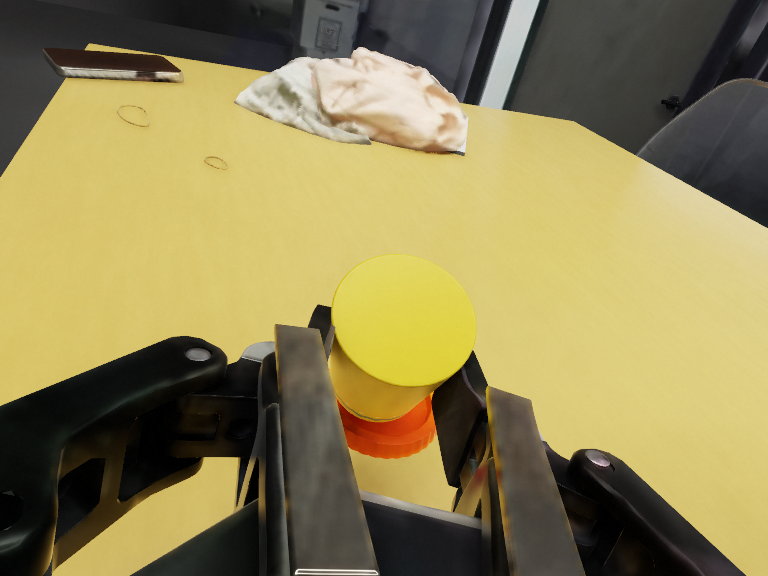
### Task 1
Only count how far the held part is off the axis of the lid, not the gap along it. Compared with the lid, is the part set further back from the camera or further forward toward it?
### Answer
Further forward
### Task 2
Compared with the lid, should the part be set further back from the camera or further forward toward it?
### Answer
Further back
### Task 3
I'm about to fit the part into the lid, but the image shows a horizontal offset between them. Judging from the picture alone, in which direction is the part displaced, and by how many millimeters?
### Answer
Left, 4.2 mm.
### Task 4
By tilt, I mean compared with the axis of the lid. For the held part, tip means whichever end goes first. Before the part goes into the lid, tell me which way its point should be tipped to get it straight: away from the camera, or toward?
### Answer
Toward
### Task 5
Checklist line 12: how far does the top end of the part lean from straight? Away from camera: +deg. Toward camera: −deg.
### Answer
-25°
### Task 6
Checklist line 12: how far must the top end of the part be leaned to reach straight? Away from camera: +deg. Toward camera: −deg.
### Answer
25°
